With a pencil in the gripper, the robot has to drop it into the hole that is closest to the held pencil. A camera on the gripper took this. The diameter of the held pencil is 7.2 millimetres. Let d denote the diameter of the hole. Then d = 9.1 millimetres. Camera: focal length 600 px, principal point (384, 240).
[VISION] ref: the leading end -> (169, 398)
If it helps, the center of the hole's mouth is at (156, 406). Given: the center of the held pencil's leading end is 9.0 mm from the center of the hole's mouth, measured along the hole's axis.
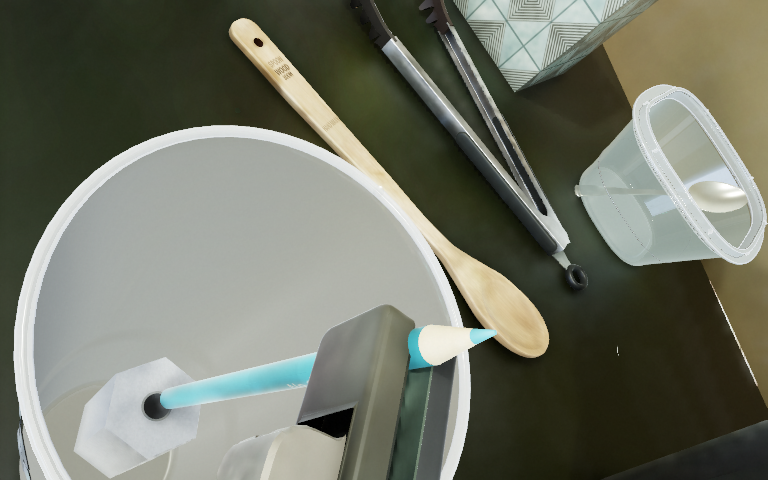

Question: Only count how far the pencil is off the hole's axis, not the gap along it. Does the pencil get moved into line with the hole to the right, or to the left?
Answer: left

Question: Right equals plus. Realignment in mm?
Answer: -1.6 mm

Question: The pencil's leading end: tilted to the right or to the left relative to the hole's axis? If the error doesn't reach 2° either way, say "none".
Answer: left

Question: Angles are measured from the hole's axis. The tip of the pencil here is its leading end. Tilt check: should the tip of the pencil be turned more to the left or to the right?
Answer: right

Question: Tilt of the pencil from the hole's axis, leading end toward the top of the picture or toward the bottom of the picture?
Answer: up

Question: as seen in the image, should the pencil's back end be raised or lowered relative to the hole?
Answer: it should be raised.

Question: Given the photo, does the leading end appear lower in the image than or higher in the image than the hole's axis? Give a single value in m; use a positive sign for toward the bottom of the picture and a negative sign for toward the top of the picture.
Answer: -0.0010

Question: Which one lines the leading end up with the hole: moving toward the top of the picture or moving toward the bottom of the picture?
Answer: down

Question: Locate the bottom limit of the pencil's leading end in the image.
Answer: (167, 409)

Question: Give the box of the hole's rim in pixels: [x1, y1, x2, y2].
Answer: [143, 393, 169, 419]

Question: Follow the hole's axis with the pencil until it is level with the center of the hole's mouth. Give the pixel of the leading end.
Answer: (161, 403)

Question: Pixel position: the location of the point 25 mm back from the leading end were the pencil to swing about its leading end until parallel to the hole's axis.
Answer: (192, 382)
